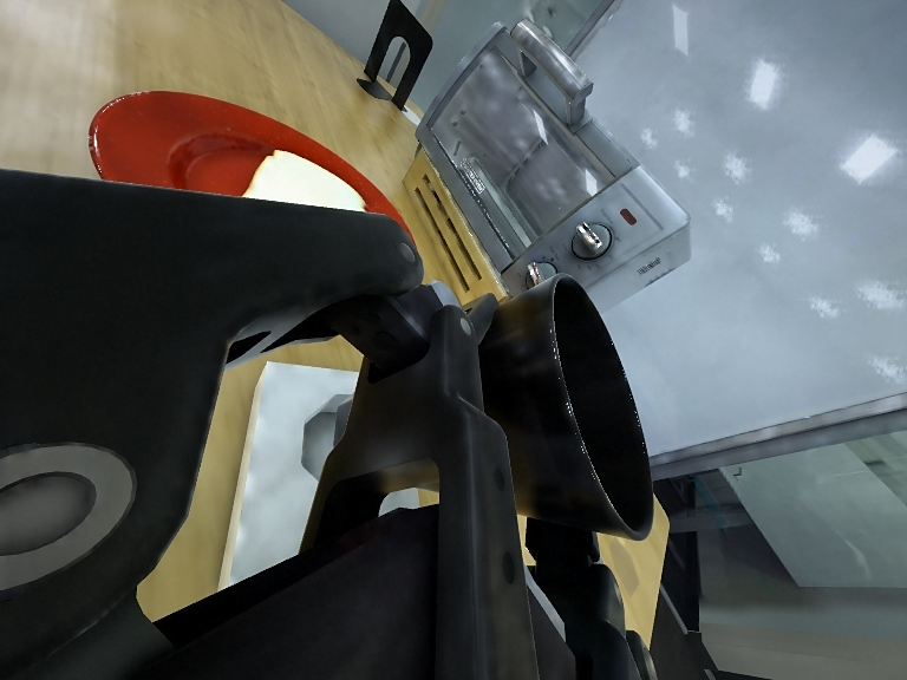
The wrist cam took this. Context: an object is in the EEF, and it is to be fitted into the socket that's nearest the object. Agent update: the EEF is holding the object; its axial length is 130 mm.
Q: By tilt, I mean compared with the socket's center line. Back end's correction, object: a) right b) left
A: b
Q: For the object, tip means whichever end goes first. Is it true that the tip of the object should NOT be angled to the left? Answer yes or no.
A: yes
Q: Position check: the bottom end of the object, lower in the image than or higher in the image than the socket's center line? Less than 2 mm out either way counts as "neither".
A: higher
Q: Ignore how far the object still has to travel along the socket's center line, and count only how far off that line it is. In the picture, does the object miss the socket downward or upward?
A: It misses upward in the picture.
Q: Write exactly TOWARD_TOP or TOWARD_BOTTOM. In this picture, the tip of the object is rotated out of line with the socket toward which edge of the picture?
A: TOWARD_TOP
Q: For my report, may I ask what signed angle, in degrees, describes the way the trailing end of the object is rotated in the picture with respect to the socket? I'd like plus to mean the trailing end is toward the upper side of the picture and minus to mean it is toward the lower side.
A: -10°
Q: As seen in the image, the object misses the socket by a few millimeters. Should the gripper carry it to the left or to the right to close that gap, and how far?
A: To the left, 7.2 mm
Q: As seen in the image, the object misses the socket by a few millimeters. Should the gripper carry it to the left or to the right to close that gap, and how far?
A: To the left, 7.2 mm
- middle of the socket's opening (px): (355, 439)
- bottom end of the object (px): (374, 427)
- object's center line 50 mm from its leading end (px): (431, 417)
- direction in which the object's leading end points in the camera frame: [-0.74, 0.29, 0.61]
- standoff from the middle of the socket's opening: 8.9 mm
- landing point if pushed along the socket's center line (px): (368, 431)
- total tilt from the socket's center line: 14°
